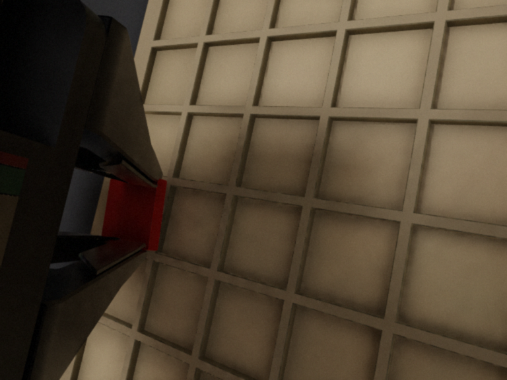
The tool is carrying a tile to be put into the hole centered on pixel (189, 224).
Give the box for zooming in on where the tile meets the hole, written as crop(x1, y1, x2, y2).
crop(60, 130, 250, 320)
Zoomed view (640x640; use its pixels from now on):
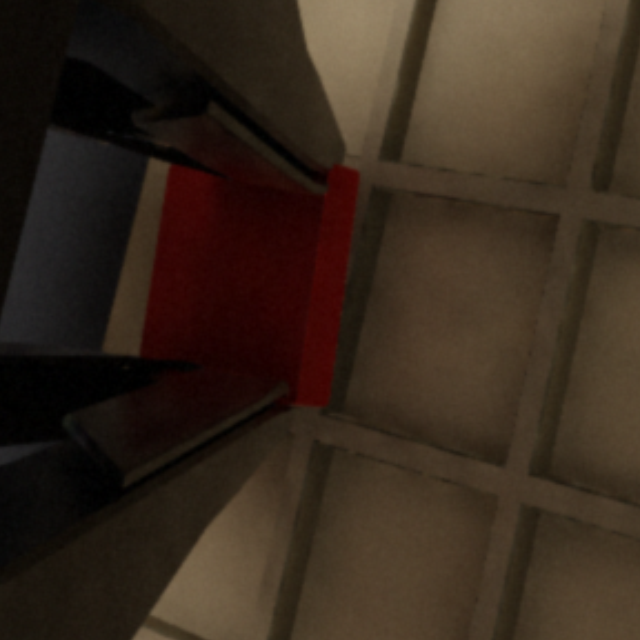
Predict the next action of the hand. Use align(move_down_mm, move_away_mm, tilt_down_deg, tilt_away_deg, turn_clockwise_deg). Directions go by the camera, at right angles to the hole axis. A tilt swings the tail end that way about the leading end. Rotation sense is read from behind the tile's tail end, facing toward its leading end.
align(0.4, -16.7, -1, -1, 7)
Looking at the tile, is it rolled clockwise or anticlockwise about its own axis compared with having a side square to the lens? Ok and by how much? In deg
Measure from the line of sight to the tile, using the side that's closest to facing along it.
5 degrees anticlockwise
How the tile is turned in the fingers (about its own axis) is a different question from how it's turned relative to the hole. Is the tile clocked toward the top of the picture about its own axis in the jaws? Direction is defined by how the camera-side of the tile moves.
Yes
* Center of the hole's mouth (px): (435, 318)
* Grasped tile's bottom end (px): (263, 282)
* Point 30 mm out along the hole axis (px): (224, 280)
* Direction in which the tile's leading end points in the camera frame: [0.51, 0.18, 0.84]
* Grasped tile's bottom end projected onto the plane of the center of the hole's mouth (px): (325, 294)
